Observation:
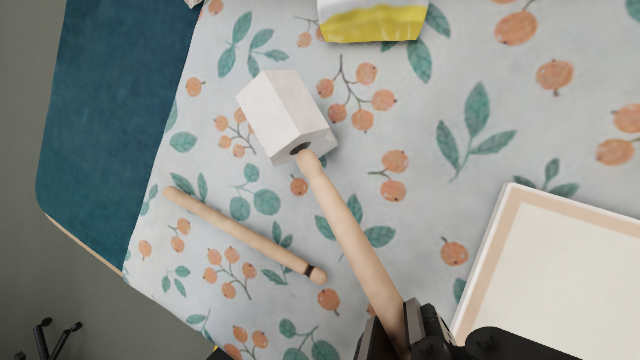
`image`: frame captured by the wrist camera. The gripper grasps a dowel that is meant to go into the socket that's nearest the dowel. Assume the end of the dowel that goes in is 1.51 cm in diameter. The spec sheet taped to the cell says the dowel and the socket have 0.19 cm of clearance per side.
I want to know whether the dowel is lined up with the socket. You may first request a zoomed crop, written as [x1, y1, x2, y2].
[260, 110, 360, 210]
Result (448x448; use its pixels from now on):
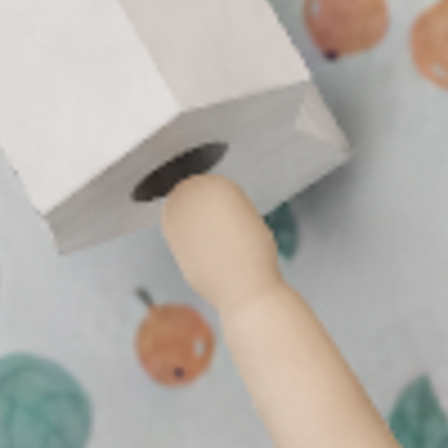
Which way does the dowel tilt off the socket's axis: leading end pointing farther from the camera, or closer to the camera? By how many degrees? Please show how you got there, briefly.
If it were straight, the dowel would be seen about 75° from end-on
It's seen about 60° from end-on
Its back end leans 75 - 60 = 15° closer to the camera, so its leading end points farther from the camera
=> Farther, 15 degrees
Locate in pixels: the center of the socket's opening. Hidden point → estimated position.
(179, 172)
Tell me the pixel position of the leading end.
(188, 184)
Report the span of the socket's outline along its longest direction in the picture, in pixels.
111 px
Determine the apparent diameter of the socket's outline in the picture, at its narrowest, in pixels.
31 px
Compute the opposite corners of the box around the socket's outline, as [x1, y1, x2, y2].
[130, 141, 228, 202]
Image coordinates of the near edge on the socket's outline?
(171, 158)
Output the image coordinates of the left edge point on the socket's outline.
(131, 200)
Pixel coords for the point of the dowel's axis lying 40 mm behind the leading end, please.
(305, 391)
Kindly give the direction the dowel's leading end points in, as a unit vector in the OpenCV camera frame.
[-0.46, -0.81, 0.37]
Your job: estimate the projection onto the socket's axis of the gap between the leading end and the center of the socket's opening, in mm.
4.7 mm
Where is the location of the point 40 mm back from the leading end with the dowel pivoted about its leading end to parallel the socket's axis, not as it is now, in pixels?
(312, 399)
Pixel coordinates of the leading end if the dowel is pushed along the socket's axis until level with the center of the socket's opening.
(174, 159)
